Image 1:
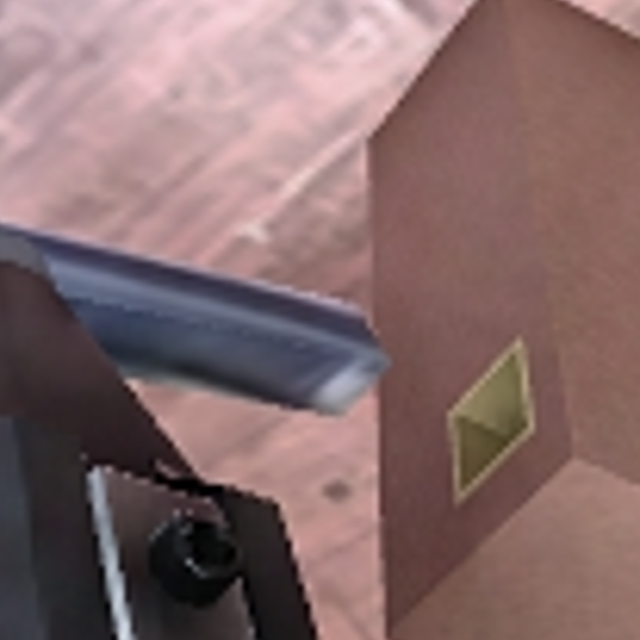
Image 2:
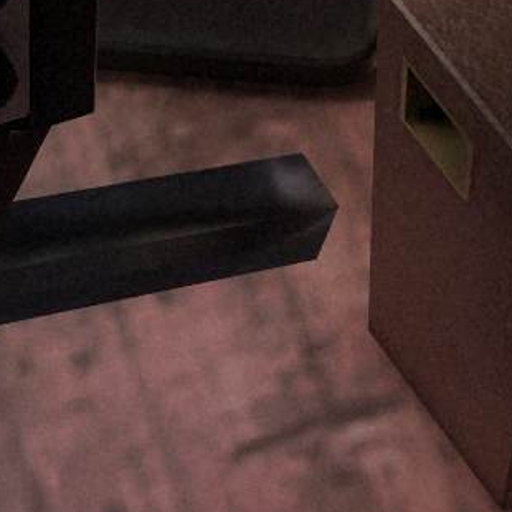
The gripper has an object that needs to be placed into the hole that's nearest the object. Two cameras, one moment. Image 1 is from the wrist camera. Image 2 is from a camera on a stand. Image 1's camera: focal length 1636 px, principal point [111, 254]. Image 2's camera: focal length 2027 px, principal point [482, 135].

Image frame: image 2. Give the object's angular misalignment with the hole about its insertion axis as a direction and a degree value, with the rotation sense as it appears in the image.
anticlockwise 7 deg
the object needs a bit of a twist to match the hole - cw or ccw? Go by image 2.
cw
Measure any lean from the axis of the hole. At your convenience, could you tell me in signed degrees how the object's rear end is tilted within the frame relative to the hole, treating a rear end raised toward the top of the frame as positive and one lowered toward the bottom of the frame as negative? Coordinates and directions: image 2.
+17°
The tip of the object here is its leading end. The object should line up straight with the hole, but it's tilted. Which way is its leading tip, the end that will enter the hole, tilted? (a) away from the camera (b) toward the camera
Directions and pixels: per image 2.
a
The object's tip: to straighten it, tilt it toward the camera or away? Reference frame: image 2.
Toward, by 19°.
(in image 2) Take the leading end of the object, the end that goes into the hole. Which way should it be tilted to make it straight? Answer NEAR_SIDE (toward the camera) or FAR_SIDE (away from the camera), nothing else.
NEAR_SIDE
